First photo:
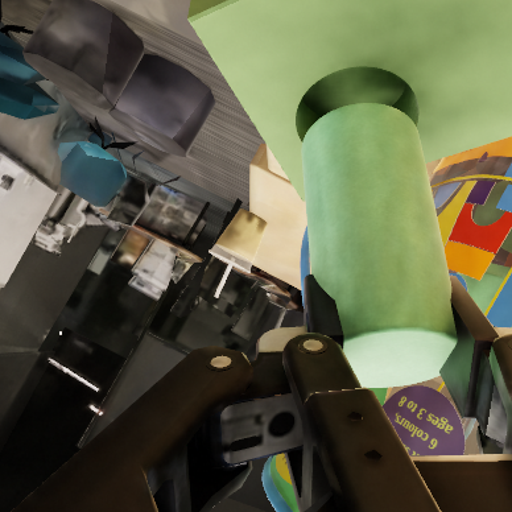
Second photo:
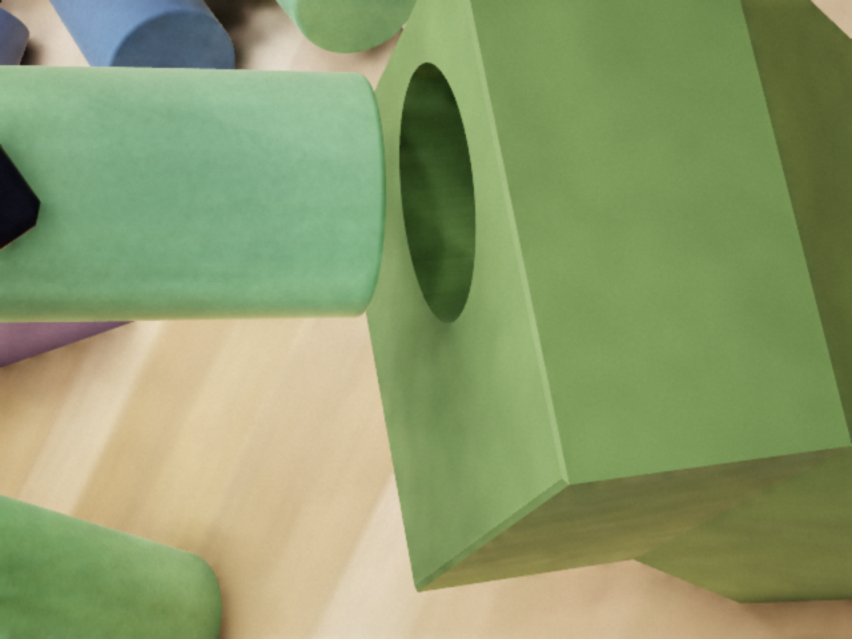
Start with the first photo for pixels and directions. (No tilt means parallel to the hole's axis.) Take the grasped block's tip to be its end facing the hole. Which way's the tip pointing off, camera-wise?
Toward the camera.
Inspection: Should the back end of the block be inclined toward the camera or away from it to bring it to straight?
The back end should be inclined 6° toward the camera.
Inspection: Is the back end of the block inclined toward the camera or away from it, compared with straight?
The back end is inclined 6° away from the camera.
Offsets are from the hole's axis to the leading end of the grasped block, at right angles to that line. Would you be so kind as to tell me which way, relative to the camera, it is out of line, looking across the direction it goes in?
Away from the camera
